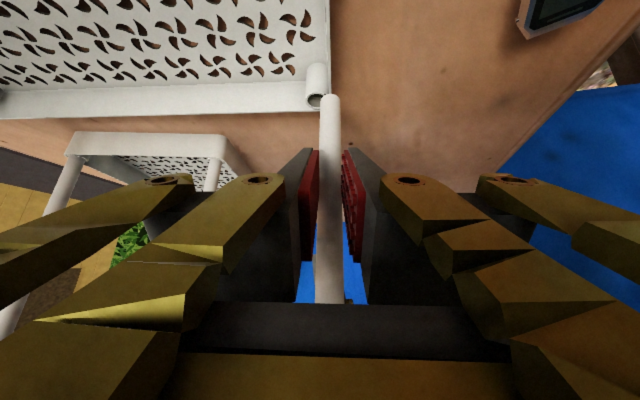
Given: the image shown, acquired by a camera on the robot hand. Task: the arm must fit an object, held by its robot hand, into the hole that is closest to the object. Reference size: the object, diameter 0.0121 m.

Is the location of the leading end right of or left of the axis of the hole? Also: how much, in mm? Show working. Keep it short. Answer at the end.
Leading end at (330, 101), hole at (317, 101)
Gap along the axis ≈ 8.5 mm
Pushed straight in, it lands at (330, 90)
Its miss has a component of 13.0 px right
Scale that way ≈ 1.55 px/mm
Offset = 13.0 / 1.55 = 8.4 mm
Answer: Right, 8.4 mm

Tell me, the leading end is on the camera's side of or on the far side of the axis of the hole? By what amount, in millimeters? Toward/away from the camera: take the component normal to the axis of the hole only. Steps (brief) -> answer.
Leading end at (330, 101), hole at (317, 101)
Gap along the axis ≈ 8.5 mm
Pushed straight in, it lands at (330, 90)
Its miss has a component of 11.0 px towards the camera
Scale that way ≈ 1.17 px/mm
Offset = 11.0 / 1.17 = 9.4 mm
Answer: Camera's side, 9.4 mm

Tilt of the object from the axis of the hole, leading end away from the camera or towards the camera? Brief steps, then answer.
If it were straight, the object would be seen about 48° from end-on
It's seen about 43° from end-on
Its back end leans 48 - 43 = 5° towards the camera, so its leading end points away from the camera
Answer: Away
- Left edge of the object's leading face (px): (320, 101)
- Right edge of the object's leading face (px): (340, 101)
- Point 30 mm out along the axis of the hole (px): (315, 140)
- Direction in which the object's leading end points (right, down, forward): [0.02, -0.92, 0.39]
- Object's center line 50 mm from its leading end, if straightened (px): (329, 176)
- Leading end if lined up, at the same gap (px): (316, 111)
